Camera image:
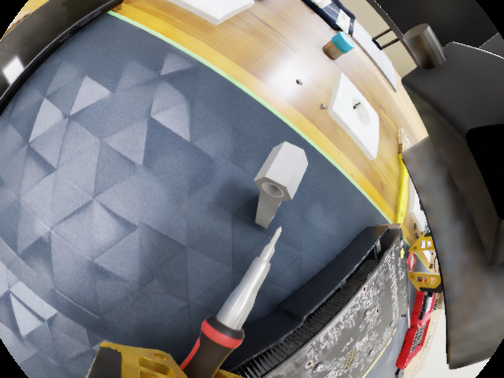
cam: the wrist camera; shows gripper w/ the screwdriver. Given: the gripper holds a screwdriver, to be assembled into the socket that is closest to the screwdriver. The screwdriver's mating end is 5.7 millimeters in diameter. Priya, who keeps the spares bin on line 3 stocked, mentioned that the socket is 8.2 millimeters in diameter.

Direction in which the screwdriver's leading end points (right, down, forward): [0.47, -0.78, 0.41]
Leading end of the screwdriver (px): (281, 226)
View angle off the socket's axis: 63 degrees
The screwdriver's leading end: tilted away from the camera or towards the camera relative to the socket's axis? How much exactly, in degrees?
0 degrees
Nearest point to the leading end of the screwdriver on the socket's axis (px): (261, 210)
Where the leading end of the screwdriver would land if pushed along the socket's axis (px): (290, 206)
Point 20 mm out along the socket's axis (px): (248, 235)
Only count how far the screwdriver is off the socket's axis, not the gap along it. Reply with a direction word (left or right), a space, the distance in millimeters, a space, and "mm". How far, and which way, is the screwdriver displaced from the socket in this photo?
right 9 mm
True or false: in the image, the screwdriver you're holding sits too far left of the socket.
False
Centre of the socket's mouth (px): (272, 190)
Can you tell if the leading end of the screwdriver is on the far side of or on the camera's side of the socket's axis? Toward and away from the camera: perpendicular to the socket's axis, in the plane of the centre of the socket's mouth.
Far side
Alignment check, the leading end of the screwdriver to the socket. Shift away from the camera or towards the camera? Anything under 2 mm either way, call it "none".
Towards
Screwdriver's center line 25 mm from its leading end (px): (250, 283)
